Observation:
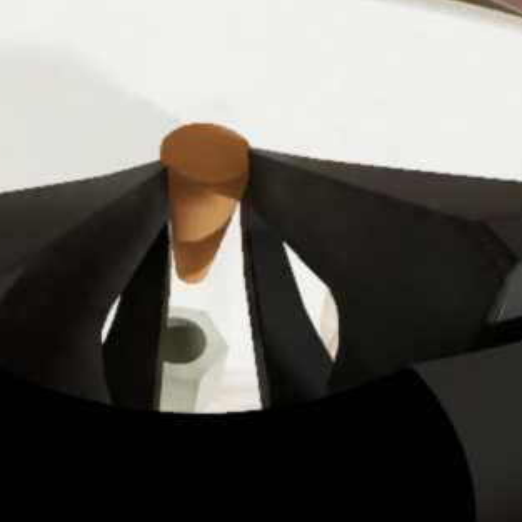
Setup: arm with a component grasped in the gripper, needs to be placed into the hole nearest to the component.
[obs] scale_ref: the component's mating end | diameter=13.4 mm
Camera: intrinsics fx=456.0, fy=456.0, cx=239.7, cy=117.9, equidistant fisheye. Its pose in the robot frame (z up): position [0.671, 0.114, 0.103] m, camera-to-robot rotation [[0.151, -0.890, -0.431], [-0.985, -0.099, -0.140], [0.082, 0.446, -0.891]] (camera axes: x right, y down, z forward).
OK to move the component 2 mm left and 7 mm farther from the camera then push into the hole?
Not yet. That move goes the wrong way. Swing the component's back end 11° farther from the camera, pivoting on its leading end. Shift the component 2 mm left and 7 mm closer to the camera. Then slide it straight in.
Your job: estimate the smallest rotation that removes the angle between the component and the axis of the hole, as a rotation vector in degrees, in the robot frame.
[0, 11, -1]
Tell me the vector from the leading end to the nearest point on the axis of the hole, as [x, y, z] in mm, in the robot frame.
[0.0, 2.2, 7.2]
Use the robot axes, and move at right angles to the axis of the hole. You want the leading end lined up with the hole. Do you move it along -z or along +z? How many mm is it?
+z, 7 mm
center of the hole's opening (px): (177, 339)
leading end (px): (191, 273)
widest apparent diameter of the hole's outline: 60 px
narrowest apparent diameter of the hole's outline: 46 px
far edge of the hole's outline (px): (179, 317)
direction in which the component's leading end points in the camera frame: [-0.15, 0.79, 0.60]
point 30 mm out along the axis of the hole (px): (185, 258)
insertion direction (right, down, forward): [-0.15, 0.89, 0.43]
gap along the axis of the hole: 18 mm
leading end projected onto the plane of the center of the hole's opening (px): (185, 319)
